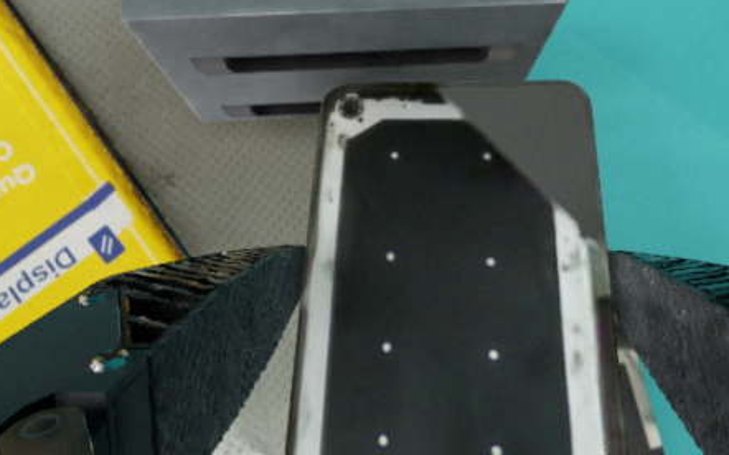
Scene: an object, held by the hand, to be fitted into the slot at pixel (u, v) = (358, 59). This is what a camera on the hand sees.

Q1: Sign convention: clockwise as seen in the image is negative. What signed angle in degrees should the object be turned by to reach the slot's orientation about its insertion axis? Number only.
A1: -8.9
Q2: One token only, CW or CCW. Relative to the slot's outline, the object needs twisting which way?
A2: CW
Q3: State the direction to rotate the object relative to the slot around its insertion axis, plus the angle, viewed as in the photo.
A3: clockwise, 8.9°
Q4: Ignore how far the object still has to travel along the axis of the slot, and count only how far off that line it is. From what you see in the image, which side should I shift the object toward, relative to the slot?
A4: The left
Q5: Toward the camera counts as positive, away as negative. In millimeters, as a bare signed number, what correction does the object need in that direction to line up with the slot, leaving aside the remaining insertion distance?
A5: -1.6
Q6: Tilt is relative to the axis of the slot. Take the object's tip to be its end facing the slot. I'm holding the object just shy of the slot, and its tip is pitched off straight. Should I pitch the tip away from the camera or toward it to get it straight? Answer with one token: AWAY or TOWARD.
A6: AWAY
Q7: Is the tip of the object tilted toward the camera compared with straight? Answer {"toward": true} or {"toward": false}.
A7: {"toward": true}
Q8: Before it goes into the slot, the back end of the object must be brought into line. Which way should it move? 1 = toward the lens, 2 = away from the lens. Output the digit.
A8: 1
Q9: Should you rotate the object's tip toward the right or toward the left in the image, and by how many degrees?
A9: Toward the left, 6.3°
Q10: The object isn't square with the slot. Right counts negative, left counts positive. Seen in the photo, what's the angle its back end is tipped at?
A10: 6.3°
